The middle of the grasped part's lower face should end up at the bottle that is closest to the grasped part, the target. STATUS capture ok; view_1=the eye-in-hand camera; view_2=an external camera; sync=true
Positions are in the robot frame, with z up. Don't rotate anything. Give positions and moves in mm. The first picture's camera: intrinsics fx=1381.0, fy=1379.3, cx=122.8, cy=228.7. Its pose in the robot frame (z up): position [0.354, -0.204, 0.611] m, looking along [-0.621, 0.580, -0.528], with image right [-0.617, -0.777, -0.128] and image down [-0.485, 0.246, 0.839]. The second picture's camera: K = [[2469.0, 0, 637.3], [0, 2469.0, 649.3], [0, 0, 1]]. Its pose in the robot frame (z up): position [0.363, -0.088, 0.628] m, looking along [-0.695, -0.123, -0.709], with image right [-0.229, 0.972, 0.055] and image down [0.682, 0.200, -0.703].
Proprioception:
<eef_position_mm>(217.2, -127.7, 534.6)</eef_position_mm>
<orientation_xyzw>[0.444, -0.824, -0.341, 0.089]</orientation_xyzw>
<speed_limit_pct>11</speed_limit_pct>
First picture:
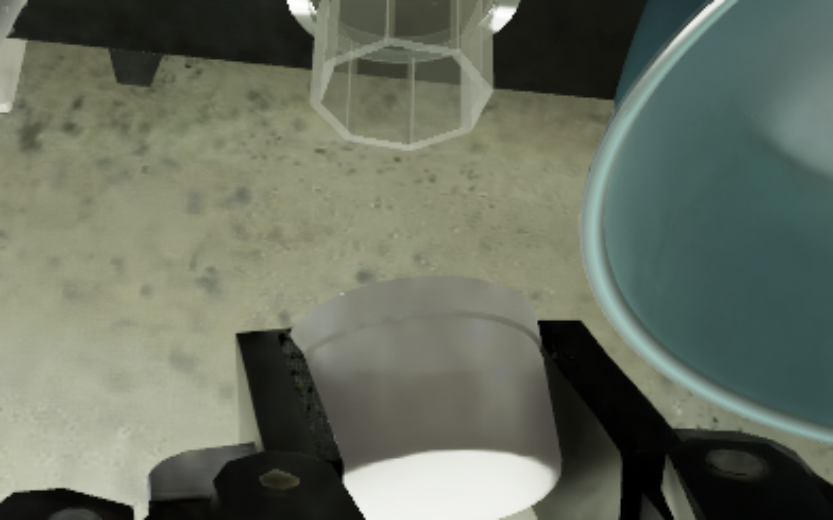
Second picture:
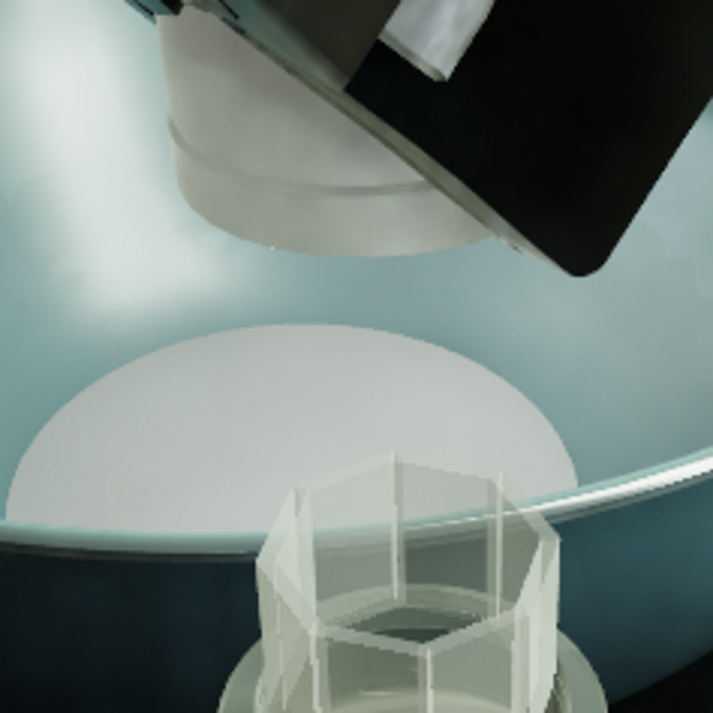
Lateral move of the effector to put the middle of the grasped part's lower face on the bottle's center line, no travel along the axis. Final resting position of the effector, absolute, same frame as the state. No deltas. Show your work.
Now at (217.2, -127.7, 534.6)
Move by (1.4, 1.5, 0.0)
x: 217.2 + 1.4 = 218.6
y: -127.7 + 1.5 = -126.2
z: 534.6 + 0.0 = 534.6
=> (218.6, -126.2, 534.6)
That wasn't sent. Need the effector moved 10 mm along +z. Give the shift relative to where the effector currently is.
(0.0, 0.0, 10.0)
